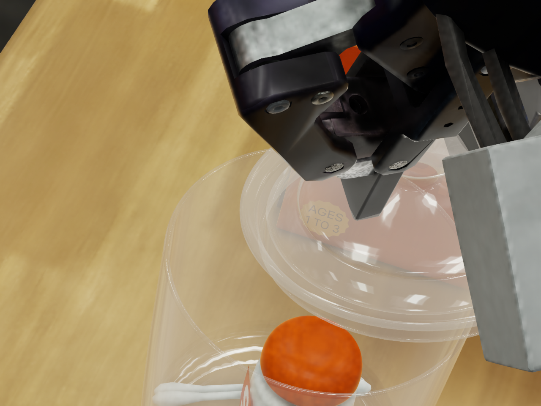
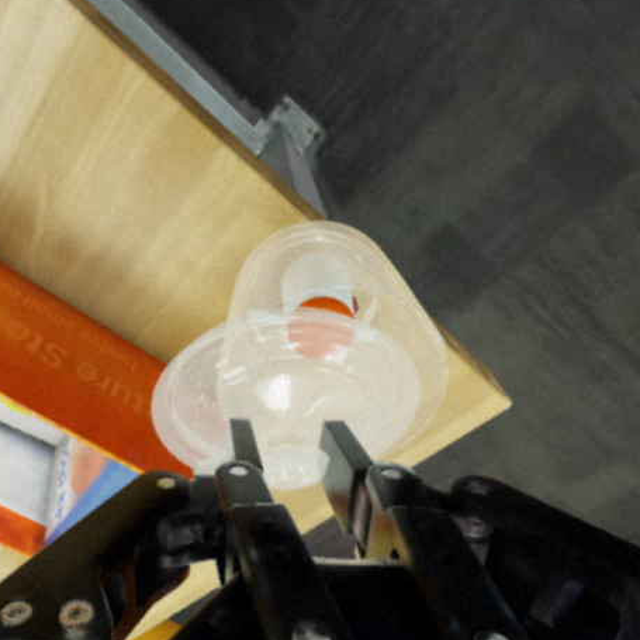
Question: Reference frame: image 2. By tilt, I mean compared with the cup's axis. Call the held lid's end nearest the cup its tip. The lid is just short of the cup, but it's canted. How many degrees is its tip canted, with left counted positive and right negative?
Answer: +2.1°
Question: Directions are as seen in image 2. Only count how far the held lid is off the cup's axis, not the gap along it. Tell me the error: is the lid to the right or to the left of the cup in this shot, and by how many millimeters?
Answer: To the left, 19 millimeters
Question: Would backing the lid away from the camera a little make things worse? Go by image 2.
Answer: No
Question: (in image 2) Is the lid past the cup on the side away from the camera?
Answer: No
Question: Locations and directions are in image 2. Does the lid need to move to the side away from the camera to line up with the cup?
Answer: Yes
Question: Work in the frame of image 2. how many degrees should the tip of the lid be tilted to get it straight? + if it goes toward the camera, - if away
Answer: -12.9°
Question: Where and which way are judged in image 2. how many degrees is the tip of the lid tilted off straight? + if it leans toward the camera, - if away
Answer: +12.9°
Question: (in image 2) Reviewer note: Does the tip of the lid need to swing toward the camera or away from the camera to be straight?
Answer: The tip needs to swing 12.9° away from the camera.
